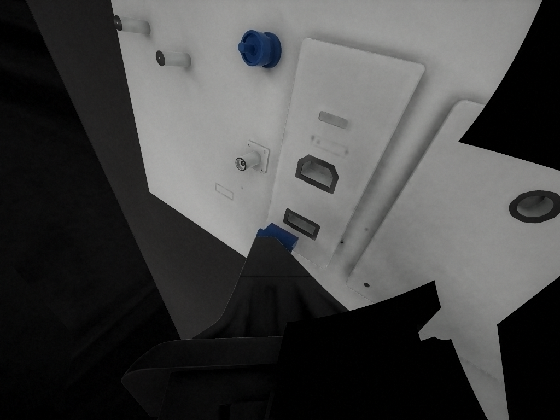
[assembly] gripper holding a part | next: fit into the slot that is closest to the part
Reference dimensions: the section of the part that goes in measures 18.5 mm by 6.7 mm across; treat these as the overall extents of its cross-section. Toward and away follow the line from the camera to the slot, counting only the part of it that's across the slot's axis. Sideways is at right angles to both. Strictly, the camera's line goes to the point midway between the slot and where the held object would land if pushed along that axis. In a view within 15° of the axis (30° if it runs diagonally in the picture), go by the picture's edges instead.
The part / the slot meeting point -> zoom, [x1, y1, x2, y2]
[240, 170, 340, 270]
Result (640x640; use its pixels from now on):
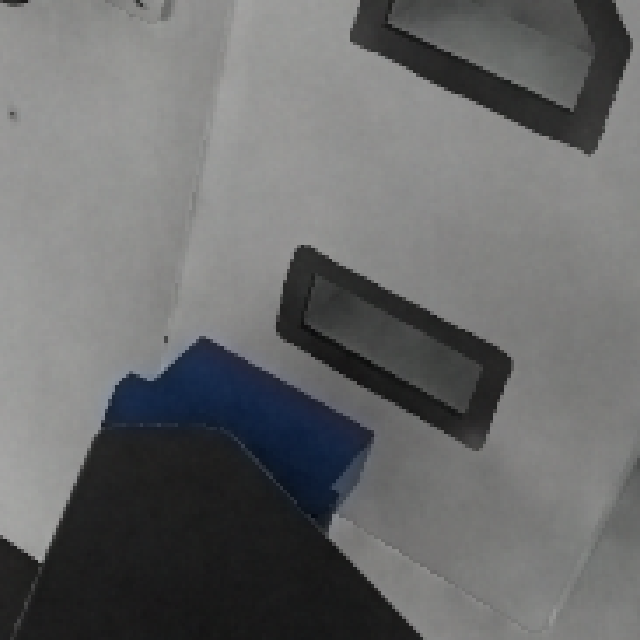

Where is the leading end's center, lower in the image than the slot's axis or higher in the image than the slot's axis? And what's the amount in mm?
2.9 mm higher

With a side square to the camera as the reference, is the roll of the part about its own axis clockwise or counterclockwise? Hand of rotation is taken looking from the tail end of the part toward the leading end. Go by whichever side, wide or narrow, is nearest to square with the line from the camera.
Counterclockwise

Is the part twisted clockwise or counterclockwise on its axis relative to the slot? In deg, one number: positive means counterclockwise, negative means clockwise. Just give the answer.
-0.6

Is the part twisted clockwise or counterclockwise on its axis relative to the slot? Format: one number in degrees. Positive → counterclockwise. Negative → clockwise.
-0.6
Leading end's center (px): (279,408)
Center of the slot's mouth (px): (387,345)
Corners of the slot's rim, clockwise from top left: (313,271), (484,365), (462,421), (298,327)
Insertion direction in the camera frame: [0.54, -0.43, 0.72]
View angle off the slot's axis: 42.4°
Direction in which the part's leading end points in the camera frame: [0.51, -0.45, 0.73]
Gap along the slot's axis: 16.0 mm
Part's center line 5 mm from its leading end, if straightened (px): (250,437)
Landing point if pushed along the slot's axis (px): (364,326)
